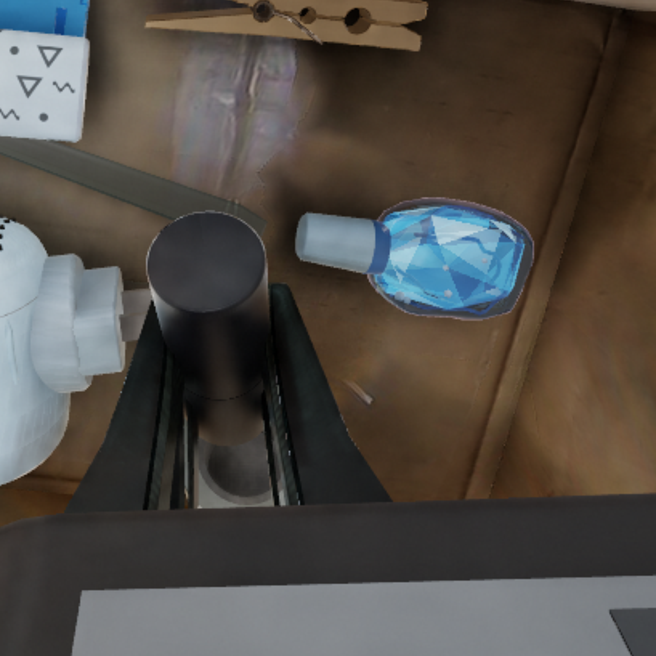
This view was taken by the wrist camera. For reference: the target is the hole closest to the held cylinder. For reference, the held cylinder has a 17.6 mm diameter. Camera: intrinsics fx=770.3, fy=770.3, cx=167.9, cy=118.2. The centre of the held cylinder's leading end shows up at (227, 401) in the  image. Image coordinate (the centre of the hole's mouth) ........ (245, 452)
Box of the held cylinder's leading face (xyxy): [182, 358, 273, 447]
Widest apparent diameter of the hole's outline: 86 px
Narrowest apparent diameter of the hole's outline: 83 px
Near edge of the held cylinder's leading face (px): (233, 447)
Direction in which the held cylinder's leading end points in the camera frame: [0.12, 0.68, 0.73]
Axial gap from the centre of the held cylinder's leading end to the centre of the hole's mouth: 30.4 mm
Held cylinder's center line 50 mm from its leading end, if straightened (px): (206, 258)
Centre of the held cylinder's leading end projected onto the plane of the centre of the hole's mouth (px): (236, 458)
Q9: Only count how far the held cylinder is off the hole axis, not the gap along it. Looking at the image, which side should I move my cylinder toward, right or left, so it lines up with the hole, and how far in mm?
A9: Right, 2.2 mm
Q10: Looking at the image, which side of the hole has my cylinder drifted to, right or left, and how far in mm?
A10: Left, 2.2 mm
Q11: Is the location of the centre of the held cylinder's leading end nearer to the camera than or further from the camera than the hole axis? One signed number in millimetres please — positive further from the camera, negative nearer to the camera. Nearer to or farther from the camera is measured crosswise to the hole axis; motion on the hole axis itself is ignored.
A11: -1.0
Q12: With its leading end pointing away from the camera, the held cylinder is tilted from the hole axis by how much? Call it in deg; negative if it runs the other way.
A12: 1
